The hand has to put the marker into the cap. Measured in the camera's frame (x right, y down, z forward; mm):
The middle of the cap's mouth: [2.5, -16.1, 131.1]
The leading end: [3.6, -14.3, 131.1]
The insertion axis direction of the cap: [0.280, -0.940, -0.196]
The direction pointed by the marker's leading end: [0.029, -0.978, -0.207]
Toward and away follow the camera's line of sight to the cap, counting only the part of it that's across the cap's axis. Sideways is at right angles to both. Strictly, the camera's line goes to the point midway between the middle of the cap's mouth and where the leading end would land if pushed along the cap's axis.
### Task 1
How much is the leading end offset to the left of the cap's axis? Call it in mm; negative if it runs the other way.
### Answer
-1.6
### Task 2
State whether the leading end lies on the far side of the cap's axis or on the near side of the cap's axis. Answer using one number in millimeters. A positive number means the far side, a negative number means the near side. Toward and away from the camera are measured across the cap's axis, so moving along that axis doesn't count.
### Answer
-0.3
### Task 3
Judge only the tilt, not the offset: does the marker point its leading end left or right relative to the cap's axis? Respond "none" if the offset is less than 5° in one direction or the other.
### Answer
Left
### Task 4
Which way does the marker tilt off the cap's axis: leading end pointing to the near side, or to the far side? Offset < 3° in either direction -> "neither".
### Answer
neither
